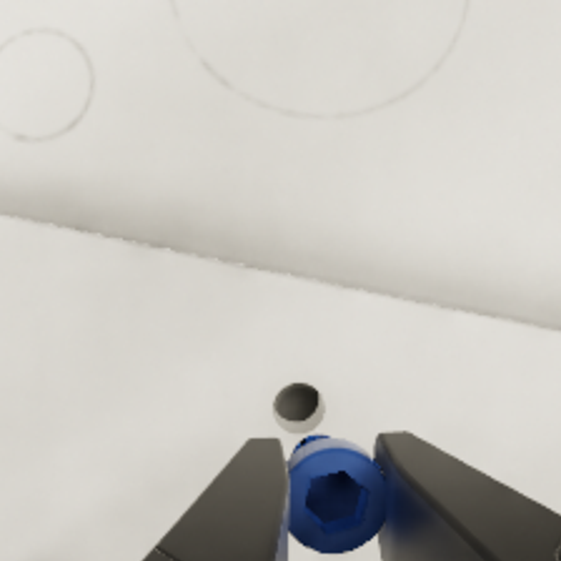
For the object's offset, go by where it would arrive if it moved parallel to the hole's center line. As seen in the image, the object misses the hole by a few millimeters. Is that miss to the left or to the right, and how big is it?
To the right, 2 mm
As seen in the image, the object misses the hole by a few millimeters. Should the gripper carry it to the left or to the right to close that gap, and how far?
To the left, 2 mm
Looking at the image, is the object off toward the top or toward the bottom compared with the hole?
It's off toward the bottom of the image.
